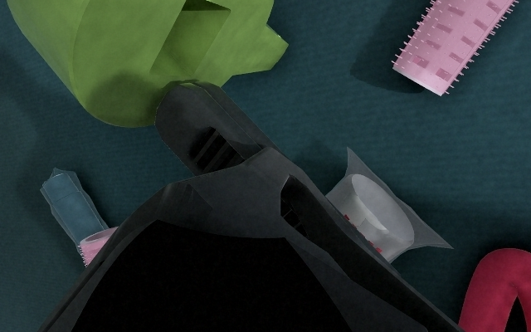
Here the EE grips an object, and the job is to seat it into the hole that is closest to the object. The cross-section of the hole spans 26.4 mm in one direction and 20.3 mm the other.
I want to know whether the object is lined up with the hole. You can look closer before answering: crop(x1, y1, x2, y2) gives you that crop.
crop(0, 0, 330, 330)
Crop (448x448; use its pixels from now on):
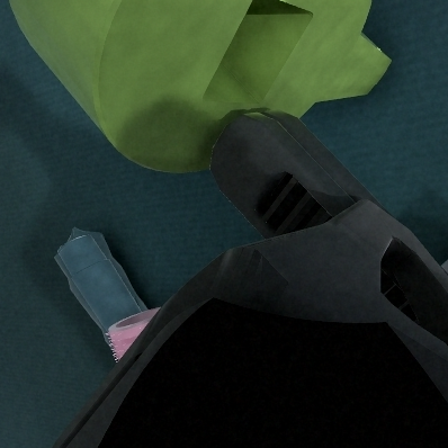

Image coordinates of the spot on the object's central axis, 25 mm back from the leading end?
[310, 208]

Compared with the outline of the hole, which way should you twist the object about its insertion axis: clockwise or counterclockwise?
Twist it clockwise.

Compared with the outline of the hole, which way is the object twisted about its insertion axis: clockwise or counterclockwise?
It's twisted counterclockwise.

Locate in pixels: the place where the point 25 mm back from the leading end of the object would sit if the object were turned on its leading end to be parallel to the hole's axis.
[307, 207]

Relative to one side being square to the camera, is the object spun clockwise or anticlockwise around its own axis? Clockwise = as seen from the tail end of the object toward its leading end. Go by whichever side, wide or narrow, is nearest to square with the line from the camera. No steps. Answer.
anticlockwise

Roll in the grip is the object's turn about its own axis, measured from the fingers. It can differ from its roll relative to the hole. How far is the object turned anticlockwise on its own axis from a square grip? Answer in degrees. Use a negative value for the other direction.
8

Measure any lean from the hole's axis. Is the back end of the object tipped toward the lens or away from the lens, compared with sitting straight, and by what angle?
Away from the lens, 6°

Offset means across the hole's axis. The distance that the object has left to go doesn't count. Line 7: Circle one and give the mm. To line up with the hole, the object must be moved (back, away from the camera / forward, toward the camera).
Forward, toward the camera, 5.7 mm

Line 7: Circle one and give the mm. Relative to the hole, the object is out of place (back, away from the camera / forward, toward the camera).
Back, away from the camera, 5.7 mm

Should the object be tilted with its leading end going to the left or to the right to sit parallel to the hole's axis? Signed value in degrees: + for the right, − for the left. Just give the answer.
0

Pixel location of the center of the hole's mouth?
[259, 55]

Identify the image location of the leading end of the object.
[239, 132]

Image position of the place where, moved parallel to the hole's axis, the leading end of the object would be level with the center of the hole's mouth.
[221, 112]
